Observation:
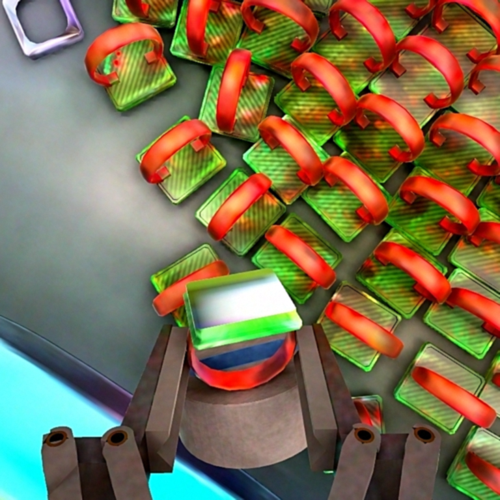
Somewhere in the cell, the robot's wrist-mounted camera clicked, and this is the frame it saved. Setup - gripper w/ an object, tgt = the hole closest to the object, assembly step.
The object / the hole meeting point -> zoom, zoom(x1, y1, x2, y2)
zoom(170, 190, 440, 460)
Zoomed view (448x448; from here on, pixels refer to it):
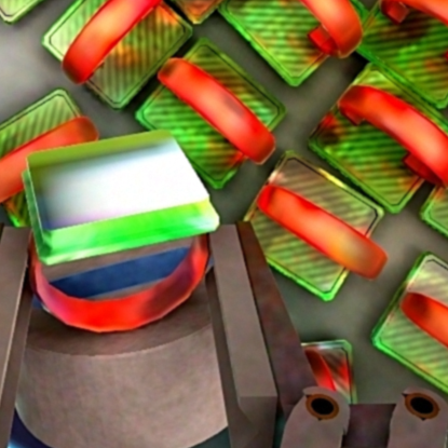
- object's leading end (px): [126, 318]
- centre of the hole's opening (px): [122, 275]
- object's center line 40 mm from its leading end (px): [114, 200]
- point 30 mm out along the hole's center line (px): [108, 189]
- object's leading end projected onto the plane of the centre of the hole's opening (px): [127, 321]

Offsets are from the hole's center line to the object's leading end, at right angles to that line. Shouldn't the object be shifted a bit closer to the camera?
No

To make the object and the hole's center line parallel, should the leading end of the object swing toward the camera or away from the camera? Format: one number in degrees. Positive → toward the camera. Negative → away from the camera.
9

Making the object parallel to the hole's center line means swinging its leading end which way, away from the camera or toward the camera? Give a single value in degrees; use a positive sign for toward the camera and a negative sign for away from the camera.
9

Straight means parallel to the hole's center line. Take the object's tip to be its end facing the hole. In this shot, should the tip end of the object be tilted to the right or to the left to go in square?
It should be tilted to the right.

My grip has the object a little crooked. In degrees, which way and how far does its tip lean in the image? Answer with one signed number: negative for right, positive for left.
3°

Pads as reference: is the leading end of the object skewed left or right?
right
